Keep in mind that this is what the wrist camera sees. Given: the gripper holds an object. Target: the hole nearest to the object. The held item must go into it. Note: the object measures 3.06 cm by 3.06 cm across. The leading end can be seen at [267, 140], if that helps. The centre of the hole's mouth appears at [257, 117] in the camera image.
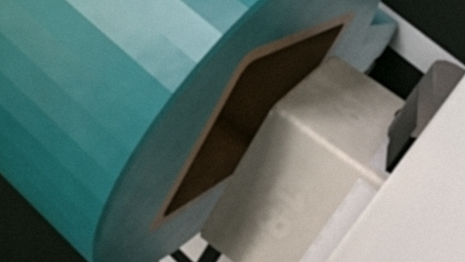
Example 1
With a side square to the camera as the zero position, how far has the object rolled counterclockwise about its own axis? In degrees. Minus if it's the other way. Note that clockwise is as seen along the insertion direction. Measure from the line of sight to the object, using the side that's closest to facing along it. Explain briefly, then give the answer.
Across its leading end, its midline runs from [233, 197] to [306, 75]
Square to the camera, that would run from [219, 208] to [315, 72]
So it's rolled about 32° counterclockwise
Answer: +32
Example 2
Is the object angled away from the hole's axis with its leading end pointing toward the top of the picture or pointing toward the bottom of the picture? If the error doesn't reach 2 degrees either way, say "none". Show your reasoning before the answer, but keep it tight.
Leading end at [267, 140]
10 mm back along its center line: [313, 172]
If it were straight, that would be at [309, 176]
The difference has a component of 4.9 px toward the top of the picture
At about 5.66 px/mm, that's 4.9 / 5.66 = 0.9 mm
Its rear end leans asin(0.9 / 10) = 5° that way, so its leading end points toward the bottom of the picture
Answer: down
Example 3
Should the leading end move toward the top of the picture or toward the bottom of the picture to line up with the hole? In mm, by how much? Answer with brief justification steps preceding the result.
Leading end at [267, 140], hole at [257, 117]
Gap along the axis ≈ 3.5 mm
Pushed straight in, it lands at [253, 127]
Its miss has a component of 10.7 px toward the bottom of the picture
Scale that way ≈ 5.59 px/mm
Offset = 10.7 / 5.59 = 1.9 mm
Answer: up, 1.9 mm
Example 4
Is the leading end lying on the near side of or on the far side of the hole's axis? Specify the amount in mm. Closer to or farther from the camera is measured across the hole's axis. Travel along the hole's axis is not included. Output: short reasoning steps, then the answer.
Leading end at [267, 140], hole at [257, 117]
Gap along the axis ≈ 3.5 mm
Pushed straight in, it lands at [253, 127]
Its miss has a component of 4.0 px to the far side
Scale that way ≈ 1.42 px/mm
Offset = 4.0 / 1.42 = 2.8 mm
Answer: far side, 2.8 mm
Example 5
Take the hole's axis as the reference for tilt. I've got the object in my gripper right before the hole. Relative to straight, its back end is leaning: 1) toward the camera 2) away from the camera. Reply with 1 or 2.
2
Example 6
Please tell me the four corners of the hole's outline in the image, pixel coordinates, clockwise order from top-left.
[246, 62], [347, 21], [264, 154], [159, 221]
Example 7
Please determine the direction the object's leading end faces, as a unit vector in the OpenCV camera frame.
[-0.81, -0.57, 0.15]
